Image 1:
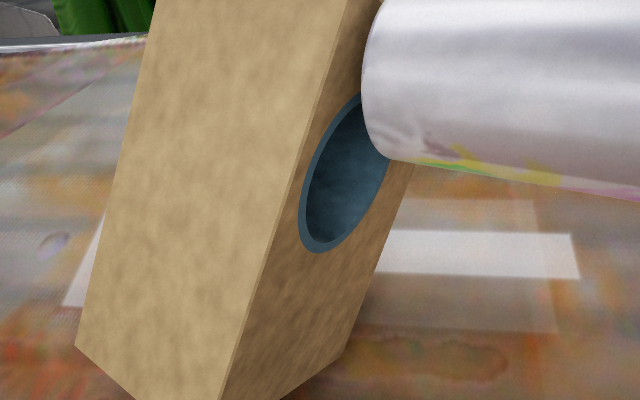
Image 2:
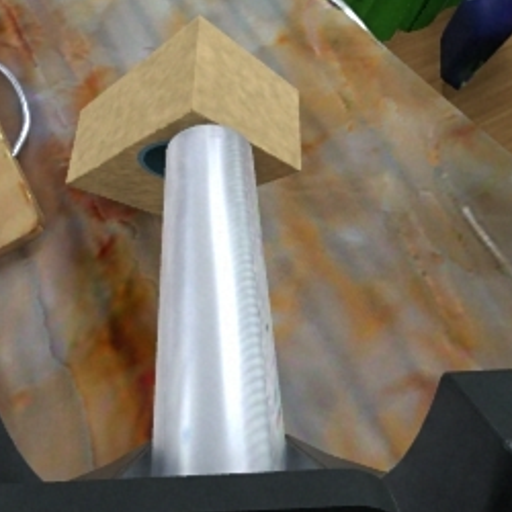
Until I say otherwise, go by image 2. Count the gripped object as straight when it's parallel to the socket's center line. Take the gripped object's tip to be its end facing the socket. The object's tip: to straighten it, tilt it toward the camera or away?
Toward, by 12°.

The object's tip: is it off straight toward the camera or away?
Away, by 12°.

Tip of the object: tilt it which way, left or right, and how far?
4° to the right

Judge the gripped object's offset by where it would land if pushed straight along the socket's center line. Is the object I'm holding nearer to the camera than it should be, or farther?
It's nearer than it should be.

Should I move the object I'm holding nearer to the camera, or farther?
I should move it farther.

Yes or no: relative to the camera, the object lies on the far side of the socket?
No

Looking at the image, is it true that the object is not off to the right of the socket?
No
